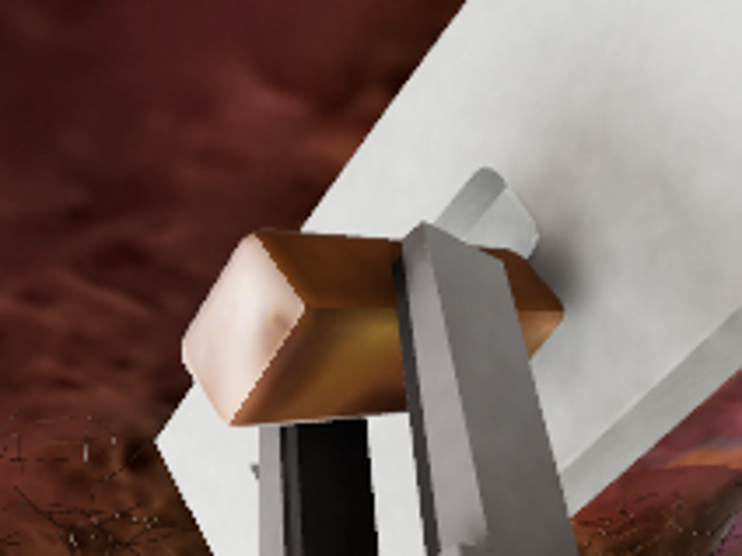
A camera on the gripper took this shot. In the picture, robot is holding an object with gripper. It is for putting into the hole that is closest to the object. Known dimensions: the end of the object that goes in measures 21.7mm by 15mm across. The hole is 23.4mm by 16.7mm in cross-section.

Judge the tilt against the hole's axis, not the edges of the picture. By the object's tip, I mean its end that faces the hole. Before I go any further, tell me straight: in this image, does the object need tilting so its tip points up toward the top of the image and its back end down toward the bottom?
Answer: Yes

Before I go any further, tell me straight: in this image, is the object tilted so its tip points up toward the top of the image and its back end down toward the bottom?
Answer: No

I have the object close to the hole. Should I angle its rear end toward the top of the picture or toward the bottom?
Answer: Bottom

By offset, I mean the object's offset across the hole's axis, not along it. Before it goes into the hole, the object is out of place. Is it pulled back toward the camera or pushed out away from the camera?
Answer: Pulled back

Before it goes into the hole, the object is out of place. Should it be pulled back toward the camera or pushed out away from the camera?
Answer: Pushed out

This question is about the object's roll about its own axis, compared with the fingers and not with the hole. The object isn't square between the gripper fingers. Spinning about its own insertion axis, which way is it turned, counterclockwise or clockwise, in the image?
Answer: counterclockwise

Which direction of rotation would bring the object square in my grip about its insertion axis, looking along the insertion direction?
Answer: Clockwise

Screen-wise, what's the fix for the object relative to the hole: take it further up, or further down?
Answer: Take it further up on the screen.

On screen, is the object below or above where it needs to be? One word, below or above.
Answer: below

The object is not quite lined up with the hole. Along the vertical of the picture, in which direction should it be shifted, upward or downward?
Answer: Upward

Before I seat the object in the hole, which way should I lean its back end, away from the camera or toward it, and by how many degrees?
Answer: Away from the camera, by 2 degrees.

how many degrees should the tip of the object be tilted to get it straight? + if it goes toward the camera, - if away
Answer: +2°

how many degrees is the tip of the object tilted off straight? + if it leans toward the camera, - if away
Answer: -2°

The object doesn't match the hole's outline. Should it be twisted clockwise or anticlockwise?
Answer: clockwise

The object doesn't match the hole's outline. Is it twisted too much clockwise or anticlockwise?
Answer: anticlockwise

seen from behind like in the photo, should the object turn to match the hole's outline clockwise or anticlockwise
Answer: clockwise
